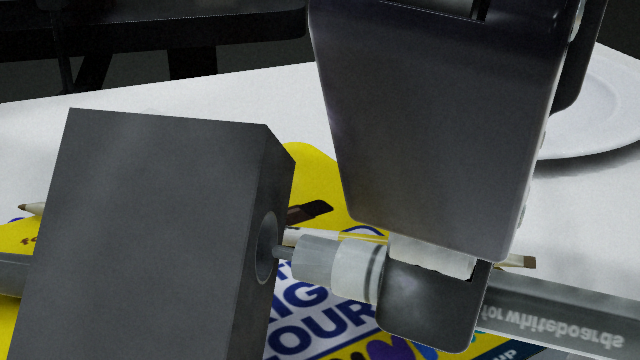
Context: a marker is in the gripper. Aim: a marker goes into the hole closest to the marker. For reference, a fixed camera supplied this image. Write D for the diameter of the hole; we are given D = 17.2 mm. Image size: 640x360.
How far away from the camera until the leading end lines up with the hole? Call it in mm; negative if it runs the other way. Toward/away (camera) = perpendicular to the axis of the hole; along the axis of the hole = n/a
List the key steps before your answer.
Leading end at (272, 250), hole at (267, 247)
Gap along the axis ≈ 1.3 mm
Pushed straight in, it lands at (267, 249)
Its miss has a component of 0.5 px farther from the camera
Scale that way ≈ 1.13 px/mm
Offset = 0.5 / 1.13 = 0.4 mm
So: -0.4

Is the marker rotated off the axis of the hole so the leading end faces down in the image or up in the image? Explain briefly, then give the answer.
Leading end at (272, 250)
50 mm back along its center line: (469, 295)
If it were straight, that would be at (473, 275)
The difference has a component of 19.9 px down in the image
At about 4.32 px/mm, that's 19.9 / 4.32 = 4.6 mm
Its tail end leans asin(4.6 / 50) = 5° that way, so its leading end points up in the image
So: Up

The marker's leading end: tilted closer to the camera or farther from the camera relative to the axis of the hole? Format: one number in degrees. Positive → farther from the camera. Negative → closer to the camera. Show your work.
If it were straight, the marker would be seen about 74° from end-on
It's seen about 68° from end-on
Its tail end leans 74 - 68 = 6° closer to the camera, so its leading end points farther from the camera
So: 6

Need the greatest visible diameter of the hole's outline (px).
68 px

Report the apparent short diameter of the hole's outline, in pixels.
19 px

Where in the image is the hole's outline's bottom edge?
(262, 281)

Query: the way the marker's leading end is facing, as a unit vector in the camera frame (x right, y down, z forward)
[-0.93, -0.18, 0.34]

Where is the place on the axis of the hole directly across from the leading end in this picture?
(272, 248)

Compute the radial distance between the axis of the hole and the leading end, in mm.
0.7 mm
